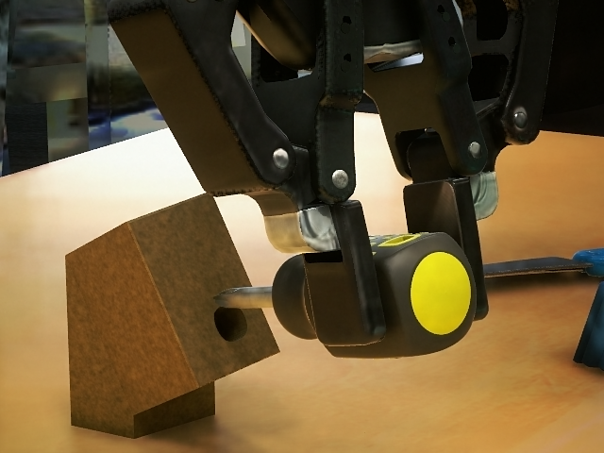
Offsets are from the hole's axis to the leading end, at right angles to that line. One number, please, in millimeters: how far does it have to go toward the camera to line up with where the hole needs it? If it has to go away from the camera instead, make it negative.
-8.8 mm

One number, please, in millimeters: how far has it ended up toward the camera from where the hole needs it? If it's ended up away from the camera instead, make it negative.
+8.8 mm

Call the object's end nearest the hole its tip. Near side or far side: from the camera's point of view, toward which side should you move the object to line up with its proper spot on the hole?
Far side

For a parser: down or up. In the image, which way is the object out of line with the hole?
up

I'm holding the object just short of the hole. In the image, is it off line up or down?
up

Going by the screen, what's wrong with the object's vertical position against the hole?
It's high

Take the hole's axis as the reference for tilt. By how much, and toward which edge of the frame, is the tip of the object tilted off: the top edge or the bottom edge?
14° toward the top edge

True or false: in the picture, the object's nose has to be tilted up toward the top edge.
False

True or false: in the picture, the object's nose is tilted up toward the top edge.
True

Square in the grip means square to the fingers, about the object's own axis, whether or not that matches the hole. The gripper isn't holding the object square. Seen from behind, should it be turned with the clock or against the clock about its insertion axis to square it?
It should be turned with the clock.

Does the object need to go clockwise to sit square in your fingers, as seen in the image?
Yes
